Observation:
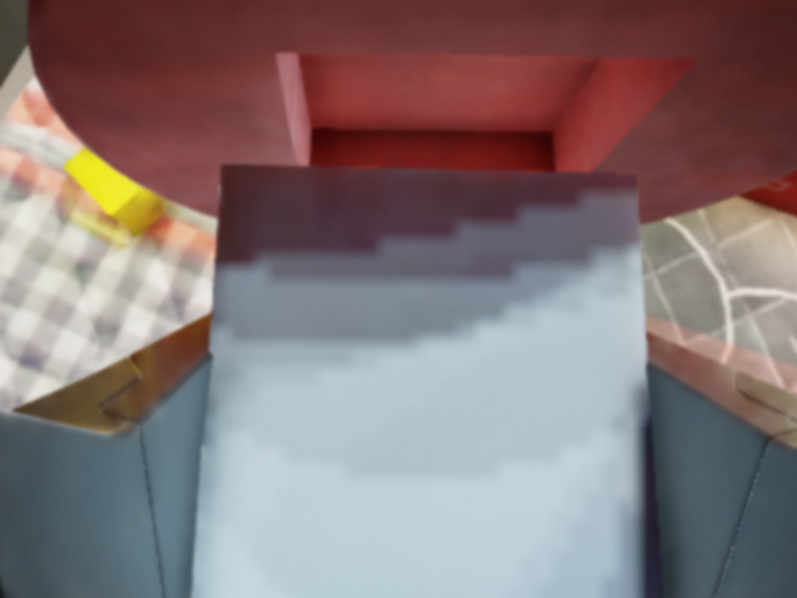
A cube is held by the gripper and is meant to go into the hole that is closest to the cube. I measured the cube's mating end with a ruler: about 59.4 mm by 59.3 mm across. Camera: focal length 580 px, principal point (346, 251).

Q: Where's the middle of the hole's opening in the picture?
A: (451, 149)
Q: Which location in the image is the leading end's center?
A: (408, 215)
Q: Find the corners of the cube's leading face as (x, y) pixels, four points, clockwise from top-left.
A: (216, 163), (640, 171), (521, 247), (275, 241)
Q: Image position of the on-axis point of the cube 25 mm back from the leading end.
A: (407, 348)
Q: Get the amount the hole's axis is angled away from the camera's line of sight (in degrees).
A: 65
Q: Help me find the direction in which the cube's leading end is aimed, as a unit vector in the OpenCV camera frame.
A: [0.03, -0.99, 0.17]
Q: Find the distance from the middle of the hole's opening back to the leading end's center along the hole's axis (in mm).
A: 12
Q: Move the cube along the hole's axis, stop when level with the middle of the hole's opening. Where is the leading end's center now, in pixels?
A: (407, 157)
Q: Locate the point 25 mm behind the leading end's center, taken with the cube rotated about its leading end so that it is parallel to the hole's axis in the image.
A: (409, 347)
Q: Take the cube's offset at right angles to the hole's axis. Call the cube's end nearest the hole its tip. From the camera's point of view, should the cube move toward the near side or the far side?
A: Toward the near side.
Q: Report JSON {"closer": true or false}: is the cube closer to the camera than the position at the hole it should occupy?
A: {"closer": false}
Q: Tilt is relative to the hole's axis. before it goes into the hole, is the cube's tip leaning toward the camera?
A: yes
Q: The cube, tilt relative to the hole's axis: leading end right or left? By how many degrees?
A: 1 deg right
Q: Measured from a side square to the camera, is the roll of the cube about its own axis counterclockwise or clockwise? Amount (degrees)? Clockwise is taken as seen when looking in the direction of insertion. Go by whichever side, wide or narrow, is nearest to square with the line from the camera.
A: 5 deg clockwise
